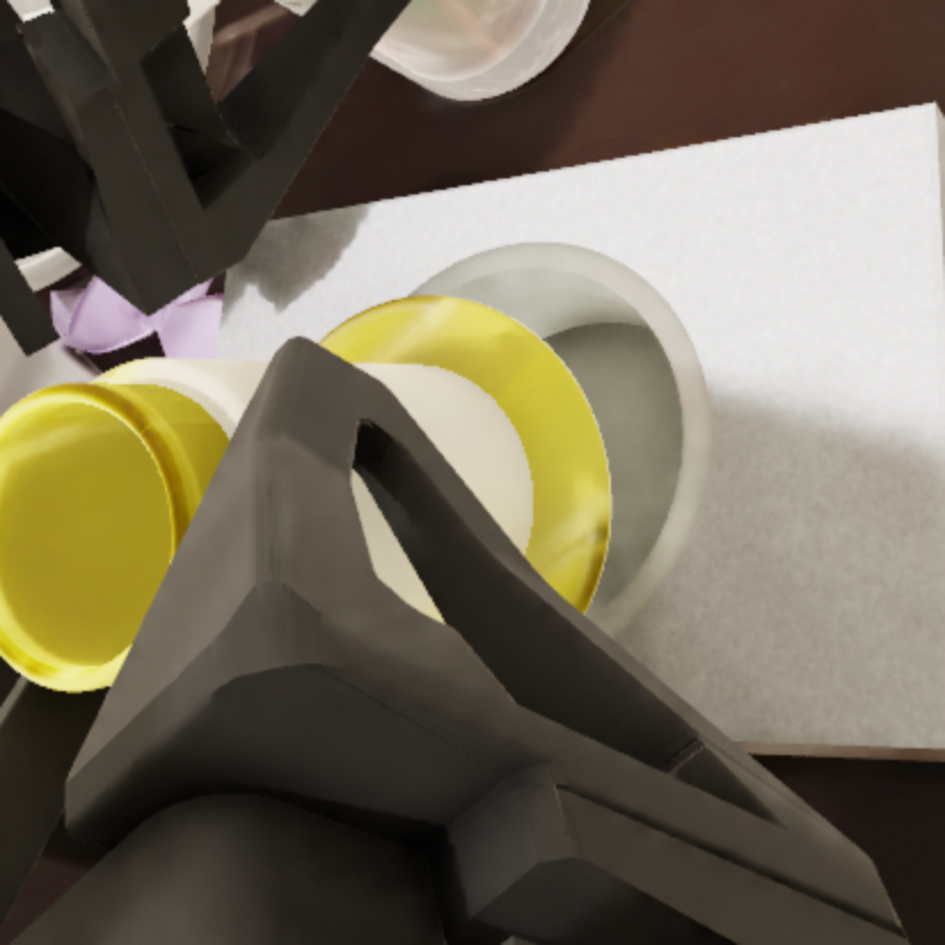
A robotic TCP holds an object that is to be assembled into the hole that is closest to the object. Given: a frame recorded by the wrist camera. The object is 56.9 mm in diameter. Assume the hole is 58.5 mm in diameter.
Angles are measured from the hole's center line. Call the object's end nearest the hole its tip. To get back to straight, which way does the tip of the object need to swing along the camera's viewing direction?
Toward the camera

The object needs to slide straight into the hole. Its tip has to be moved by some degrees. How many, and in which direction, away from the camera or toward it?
6.7 degrees, toward the camera.

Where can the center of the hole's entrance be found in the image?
[502, 451]

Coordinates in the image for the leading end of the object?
[427, 497]

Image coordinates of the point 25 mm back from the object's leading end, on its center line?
[323, 508]

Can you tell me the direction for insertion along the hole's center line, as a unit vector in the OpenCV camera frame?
[0.49, 0.32, 0.81]

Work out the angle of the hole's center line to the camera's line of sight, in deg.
32.8

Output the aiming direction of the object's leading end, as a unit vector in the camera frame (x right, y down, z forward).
[0.47, 0.08, 0.88]

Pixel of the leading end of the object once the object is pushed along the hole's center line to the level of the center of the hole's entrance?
[478, 516]

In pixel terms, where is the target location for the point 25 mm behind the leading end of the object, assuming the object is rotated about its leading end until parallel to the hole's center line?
[320, 458]
